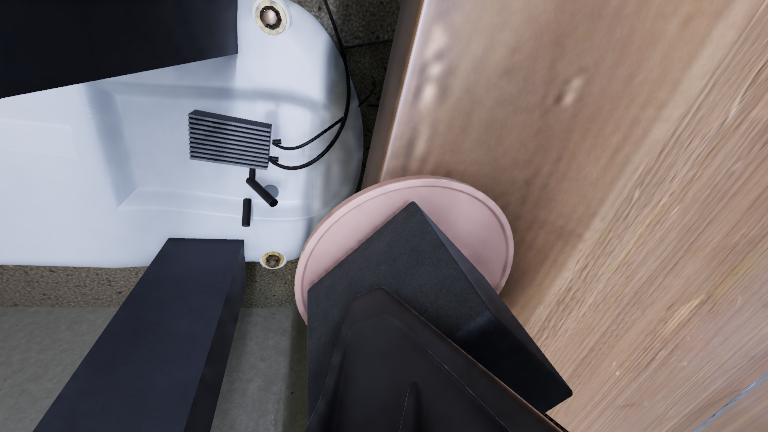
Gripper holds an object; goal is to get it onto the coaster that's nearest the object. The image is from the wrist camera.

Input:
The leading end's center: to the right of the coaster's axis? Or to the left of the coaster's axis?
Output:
Left
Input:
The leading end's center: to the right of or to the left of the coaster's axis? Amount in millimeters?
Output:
Left, 3 mm
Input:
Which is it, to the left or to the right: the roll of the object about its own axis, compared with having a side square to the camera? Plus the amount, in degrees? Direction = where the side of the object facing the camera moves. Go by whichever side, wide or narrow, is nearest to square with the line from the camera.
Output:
Left, 22 degrees
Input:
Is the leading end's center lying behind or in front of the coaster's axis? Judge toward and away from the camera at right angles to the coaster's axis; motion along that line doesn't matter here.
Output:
In front
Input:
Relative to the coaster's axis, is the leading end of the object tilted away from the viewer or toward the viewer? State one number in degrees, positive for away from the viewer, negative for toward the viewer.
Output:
1
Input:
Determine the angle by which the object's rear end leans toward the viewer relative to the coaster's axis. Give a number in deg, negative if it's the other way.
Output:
1
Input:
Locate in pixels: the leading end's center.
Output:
(401, 282)
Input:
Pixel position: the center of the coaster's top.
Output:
(409, 280)
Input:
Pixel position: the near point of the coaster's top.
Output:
(375, 194)
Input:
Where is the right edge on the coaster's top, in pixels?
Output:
(506, 240)
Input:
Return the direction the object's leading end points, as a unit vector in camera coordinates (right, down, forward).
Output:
[-0.22, -0.48, 0.85]
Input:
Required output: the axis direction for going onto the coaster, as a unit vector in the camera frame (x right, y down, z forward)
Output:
[-0.22, -0.49, 0.84]
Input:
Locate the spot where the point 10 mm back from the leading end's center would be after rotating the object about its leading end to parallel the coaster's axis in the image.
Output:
(408, 300)
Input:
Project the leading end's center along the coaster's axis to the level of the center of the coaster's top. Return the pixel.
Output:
(398, 274)
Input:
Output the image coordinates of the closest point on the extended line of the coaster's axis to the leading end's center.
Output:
(412, 288)
